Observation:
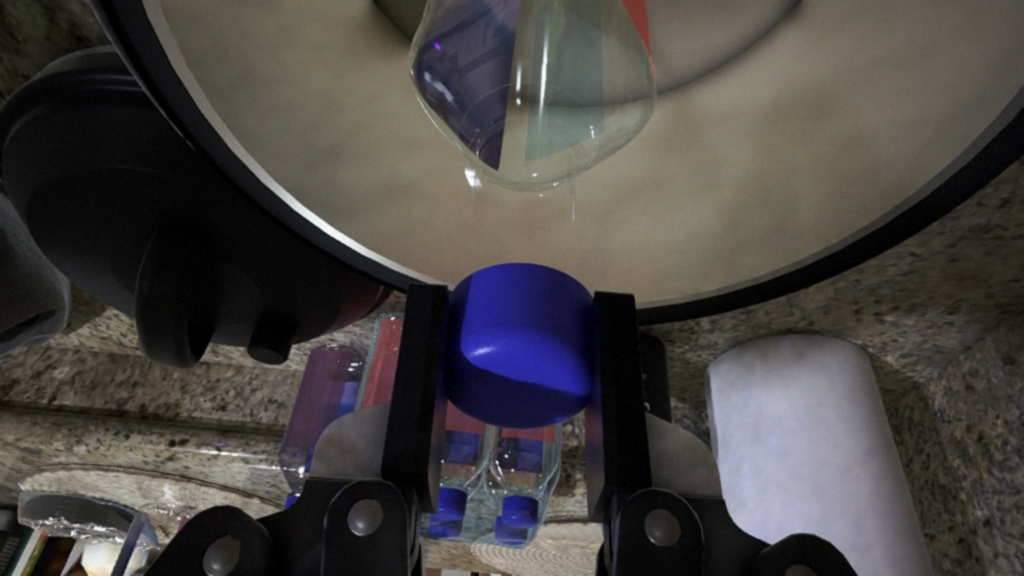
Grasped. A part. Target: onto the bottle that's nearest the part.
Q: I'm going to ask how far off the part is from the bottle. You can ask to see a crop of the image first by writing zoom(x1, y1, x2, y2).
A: zoom(350, 130, 760, 540)
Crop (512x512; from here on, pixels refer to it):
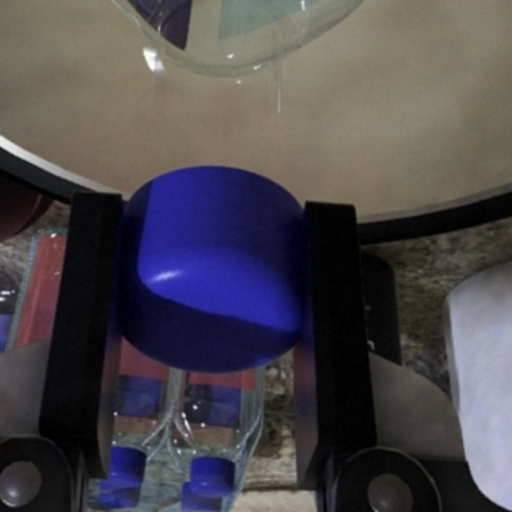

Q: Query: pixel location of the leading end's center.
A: (214, 230)

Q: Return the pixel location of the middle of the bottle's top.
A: (215, 99)

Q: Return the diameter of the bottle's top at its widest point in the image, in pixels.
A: 132 px

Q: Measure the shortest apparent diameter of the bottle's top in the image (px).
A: 90 px

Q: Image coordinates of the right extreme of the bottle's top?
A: (281, 104)

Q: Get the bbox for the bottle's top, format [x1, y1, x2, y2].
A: [150, 50, 282, 142]

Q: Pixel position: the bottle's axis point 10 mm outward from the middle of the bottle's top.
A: (212, 139)

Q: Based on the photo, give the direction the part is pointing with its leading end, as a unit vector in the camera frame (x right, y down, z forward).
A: [0.06, -0.73, 0.68]

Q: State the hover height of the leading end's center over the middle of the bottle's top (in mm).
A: 31.5 mm

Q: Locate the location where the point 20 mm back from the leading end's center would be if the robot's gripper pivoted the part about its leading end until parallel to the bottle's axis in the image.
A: (206, 340)

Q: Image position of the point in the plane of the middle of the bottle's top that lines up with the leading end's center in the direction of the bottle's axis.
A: (225, 93)

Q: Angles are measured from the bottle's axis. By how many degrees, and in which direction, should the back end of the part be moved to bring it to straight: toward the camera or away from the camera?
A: 8°, away from the camera

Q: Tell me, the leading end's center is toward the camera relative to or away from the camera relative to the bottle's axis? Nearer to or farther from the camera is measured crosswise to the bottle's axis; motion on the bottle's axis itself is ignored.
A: toward

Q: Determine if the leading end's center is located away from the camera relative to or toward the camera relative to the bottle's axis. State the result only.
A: toward

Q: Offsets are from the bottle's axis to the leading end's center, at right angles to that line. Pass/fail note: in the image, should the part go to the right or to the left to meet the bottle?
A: To the left

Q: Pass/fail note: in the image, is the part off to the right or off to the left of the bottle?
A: Off to the right

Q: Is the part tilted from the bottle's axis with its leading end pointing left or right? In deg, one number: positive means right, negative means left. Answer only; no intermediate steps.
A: -1
